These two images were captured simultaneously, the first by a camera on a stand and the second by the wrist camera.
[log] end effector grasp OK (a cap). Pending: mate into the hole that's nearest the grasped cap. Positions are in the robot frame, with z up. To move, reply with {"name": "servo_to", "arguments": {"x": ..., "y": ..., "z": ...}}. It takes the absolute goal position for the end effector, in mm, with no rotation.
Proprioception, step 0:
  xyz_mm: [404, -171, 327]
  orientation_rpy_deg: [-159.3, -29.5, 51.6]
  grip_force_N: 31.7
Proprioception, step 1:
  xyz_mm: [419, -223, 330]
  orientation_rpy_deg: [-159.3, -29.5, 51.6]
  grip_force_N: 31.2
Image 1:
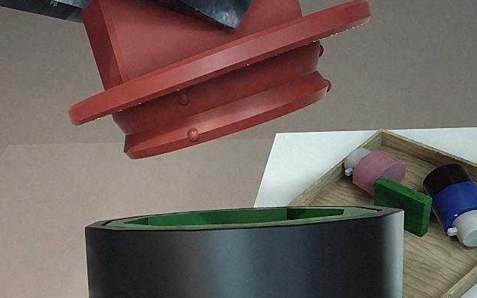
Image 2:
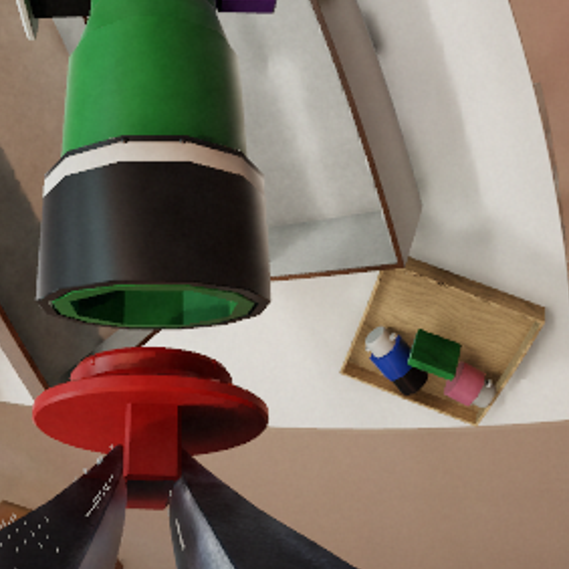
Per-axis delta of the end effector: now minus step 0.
[15, -52, 3]
